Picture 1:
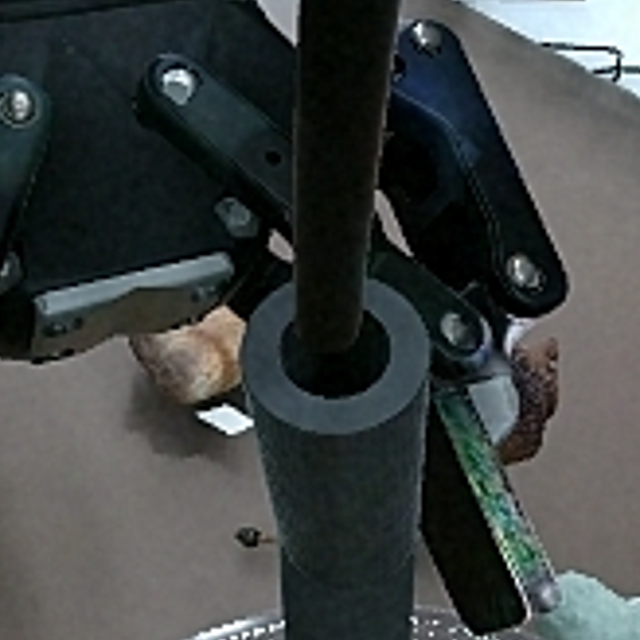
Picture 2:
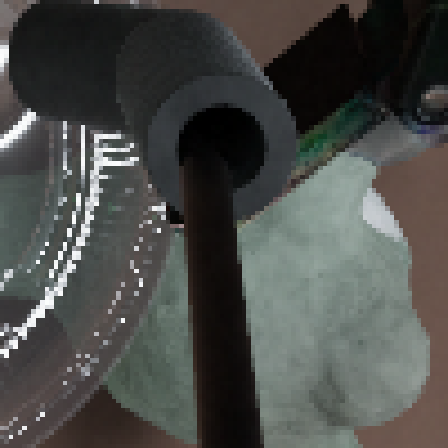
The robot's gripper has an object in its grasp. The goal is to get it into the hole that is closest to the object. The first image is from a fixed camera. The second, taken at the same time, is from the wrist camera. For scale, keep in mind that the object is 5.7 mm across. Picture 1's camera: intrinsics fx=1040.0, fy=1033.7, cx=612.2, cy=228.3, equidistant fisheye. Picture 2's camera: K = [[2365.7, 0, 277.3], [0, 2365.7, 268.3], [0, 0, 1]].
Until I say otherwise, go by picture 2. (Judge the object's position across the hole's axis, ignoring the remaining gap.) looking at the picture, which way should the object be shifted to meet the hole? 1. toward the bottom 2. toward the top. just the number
2
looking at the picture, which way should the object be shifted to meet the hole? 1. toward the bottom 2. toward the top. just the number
2
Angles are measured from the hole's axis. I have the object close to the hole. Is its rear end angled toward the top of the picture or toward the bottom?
Bottom
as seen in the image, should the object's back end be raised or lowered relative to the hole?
it should be raised.
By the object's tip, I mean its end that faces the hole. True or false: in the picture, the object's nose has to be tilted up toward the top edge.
False
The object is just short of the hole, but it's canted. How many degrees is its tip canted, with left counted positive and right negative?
-5.0°
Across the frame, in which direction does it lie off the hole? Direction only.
left
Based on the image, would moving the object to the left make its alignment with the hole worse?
Yes
